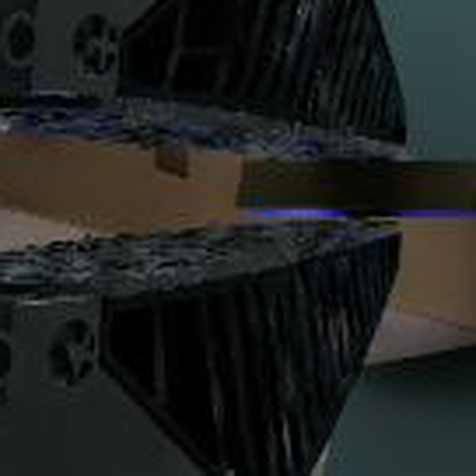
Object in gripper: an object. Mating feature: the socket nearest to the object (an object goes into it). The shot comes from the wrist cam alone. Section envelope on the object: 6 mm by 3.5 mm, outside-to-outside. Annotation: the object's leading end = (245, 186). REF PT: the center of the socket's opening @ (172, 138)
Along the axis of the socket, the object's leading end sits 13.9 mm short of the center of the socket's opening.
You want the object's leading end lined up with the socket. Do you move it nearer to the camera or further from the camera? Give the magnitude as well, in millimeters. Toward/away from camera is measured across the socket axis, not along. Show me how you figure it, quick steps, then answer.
Leading end at (245, 186), socket at (172, 138)
Gap along the axis ≈ 13.9 mm
Pushed straight in, it lands at (137, 208)
Its miss has a component of 47.8 px nearer to the camera
Scale that way ≈ 5.06 px/mm
Offset = 47.8 / 5.06 = 9.4 mm
Answer: 9.4 mm further
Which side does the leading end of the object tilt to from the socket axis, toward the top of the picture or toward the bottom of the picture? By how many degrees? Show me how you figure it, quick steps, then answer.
Leading end at (245, 186)
20 mm back along its center line: (404, 188)
If it were straight, that would be at (404, 152)
The difference has a component of 34.5 px toward the bottom of the picture
At about 8.78 px/mm, that's 34.5 / 8.78 = 3.9 mm
Its back end leans asin(3.9 / 20) = 11° that way, so its leading end points toward the top of the picture
Answer: 11° up
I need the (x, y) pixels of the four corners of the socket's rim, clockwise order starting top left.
(155, 96), (188, 109), (188, 179), (154, 168)
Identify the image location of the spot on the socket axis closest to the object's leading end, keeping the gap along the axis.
(275, 116)
